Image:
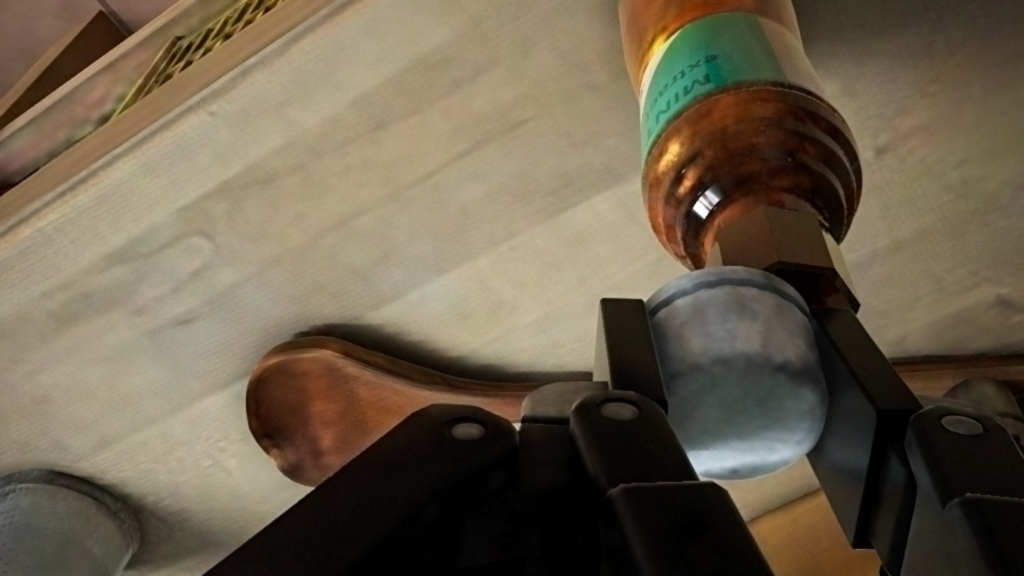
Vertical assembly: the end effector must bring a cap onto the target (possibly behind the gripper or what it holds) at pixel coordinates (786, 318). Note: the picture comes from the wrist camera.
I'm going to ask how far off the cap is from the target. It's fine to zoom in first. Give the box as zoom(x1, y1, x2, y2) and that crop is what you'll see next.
zoom(540, 106, 1010, 576)
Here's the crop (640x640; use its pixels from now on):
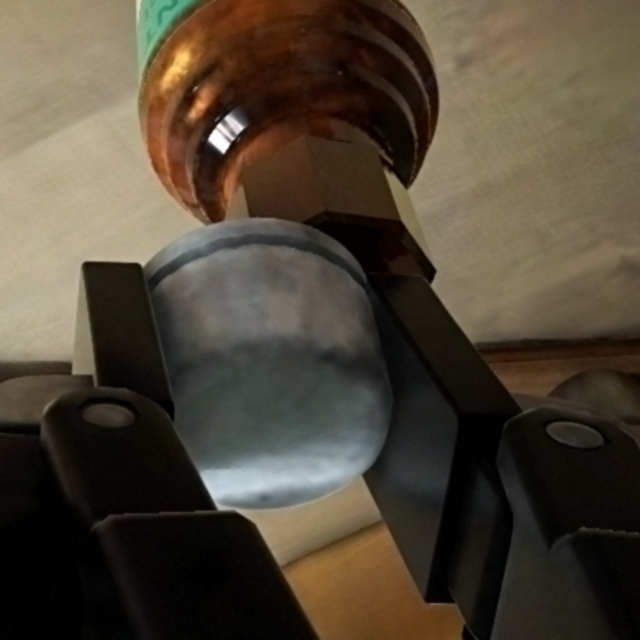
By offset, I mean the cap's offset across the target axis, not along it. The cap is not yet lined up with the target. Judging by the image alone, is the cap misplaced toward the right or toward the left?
Toward the left
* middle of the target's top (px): [335, 288]
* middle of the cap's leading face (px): [245, 313]
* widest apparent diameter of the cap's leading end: 248 px
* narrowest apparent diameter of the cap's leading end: 182 px
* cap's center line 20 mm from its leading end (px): [267, 432]
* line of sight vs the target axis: 40°
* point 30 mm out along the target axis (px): [382, 465]
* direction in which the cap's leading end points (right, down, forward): [0.04, -0.62, 0.78]
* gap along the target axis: 5 mm
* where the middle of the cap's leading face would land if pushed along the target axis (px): [240, 287]
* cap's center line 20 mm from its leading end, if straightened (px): [266, 430]
